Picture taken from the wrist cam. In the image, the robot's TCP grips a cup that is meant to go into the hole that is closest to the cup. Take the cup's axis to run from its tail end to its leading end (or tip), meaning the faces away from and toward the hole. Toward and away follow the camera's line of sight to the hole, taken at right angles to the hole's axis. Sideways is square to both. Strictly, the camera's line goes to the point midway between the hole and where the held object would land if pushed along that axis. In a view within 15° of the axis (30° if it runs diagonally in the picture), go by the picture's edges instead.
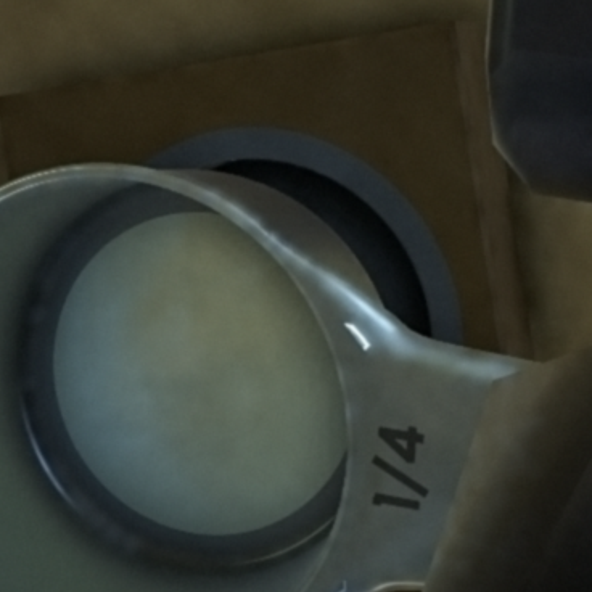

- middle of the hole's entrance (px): [258, 337]
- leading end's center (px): [205, 373]
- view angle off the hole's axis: 26 degrees
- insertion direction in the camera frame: [0.20, -0.08, 0.98]
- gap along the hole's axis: 3.62 cm
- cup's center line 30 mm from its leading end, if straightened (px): [83, 439]
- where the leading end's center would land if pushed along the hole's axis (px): [307, 318]

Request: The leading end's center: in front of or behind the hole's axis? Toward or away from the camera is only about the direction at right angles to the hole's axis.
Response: in front

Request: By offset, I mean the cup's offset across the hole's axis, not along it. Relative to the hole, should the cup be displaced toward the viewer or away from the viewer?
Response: Away from the viewer

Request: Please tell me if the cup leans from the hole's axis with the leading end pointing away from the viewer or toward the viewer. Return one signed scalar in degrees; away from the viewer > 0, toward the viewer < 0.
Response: 0
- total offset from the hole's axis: 0.90 cm
